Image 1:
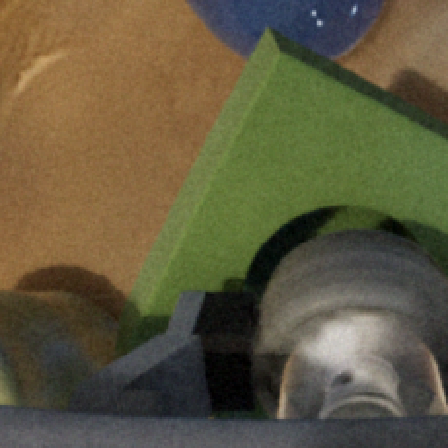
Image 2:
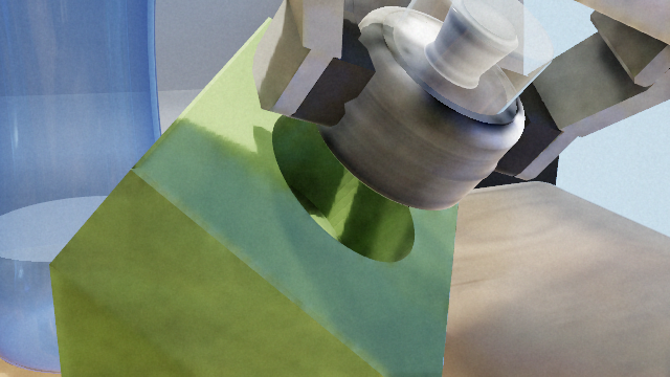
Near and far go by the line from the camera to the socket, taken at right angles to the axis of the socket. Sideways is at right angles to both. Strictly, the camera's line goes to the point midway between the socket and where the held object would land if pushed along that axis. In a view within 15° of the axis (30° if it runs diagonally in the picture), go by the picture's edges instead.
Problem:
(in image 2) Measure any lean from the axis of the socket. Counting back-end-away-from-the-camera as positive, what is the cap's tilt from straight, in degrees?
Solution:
-7.7 degrees

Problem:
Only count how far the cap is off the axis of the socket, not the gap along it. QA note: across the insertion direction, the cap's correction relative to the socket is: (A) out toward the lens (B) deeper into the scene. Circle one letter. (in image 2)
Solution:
A

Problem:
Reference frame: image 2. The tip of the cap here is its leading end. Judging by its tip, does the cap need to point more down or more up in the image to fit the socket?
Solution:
up

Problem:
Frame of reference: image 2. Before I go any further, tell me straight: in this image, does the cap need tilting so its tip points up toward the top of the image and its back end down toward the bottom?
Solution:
Yes
